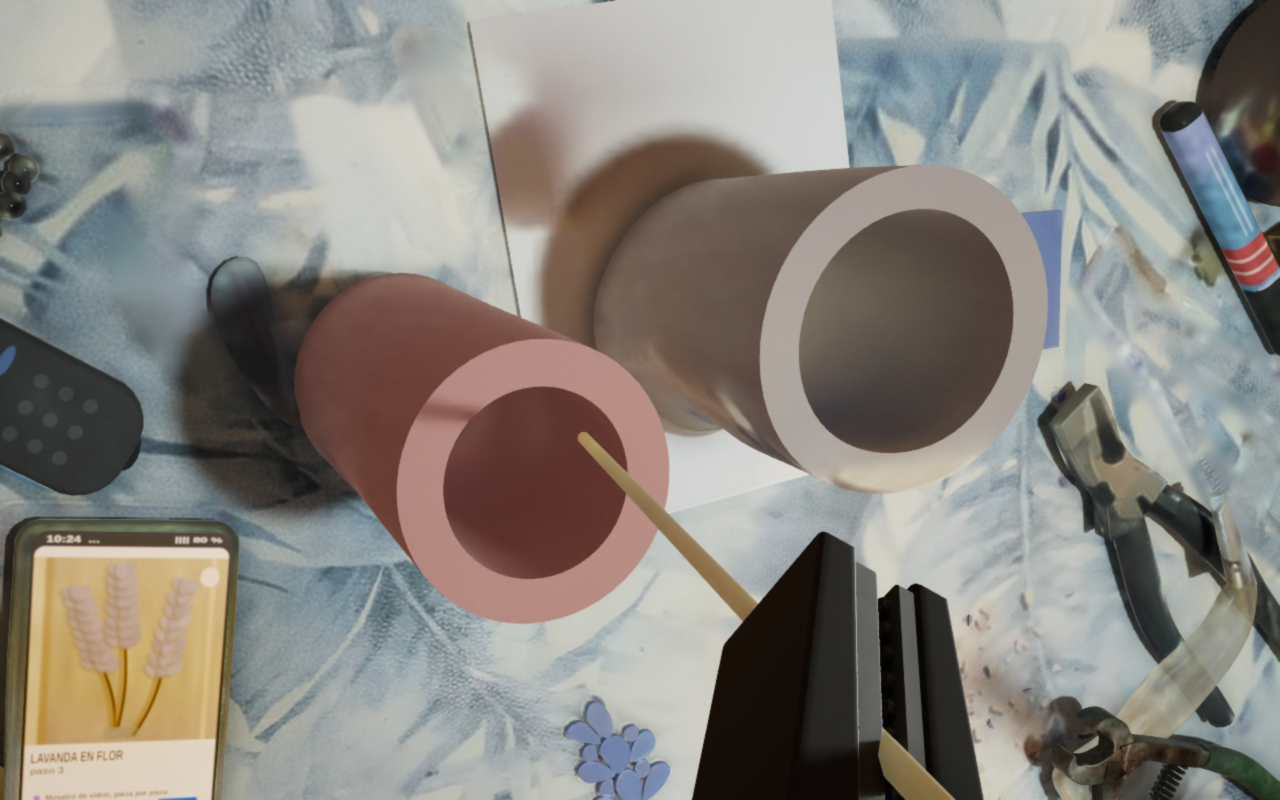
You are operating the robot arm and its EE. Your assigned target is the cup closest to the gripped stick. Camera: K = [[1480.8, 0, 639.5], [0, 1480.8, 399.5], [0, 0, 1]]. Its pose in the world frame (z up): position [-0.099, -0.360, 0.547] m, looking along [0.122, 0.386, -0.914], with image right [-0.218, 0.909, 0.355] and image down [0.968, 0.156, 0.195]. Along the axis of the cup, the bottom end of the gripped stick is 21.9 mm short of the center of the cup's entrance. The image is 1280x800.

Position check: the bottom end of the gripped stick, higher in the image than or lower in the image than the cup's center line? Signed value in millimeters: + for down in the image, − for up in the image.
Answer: -17.3
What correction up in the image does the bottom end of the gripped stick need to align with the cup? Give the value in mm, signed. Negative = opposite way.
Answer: -17.3
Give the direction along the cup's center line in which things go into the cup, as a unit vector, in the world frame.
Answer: [0.00, 0.00, -1.00]
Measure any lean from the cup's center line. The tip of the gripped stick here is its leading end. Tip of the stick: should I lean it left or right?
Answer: Left.
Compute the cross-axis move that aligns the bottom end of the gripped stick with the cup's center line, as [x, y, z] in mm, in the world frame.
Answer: [18.2, -1.8, 0.0]
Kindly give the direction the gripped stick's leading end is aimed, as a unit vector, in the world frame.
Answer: [0.06, 0.22, -0.97]
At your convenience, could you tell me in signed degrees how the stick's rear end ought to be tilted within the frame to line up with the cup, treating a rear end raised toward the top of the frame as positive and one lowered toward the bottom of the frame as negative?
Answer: -6°
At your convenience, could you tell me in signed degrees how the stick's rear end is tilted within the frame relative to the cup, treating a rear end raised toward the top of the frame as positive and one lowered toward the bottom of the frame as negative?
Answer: +6°
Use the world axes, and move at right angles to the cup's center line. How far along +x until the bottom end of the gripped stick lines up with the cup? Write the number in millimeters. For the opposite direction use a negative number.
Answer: 18.2
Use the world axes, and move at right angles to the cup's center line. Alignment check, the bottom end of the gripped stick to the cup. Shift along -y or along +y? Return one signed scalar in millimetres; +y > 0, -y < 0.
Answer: -1.8
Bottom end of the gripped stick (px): (583, 437)
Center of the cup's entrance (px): (538, 483)
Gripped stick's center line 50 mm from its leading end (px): (609, 464)
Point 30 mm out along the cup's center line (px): (572, 512)
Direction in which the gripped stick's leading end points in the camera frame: [-0.15, -0.10, 0.98]
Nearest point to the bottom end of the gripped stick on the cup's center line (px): (562, 504)
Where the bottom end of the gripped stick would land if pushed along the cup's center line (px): (558, 420)
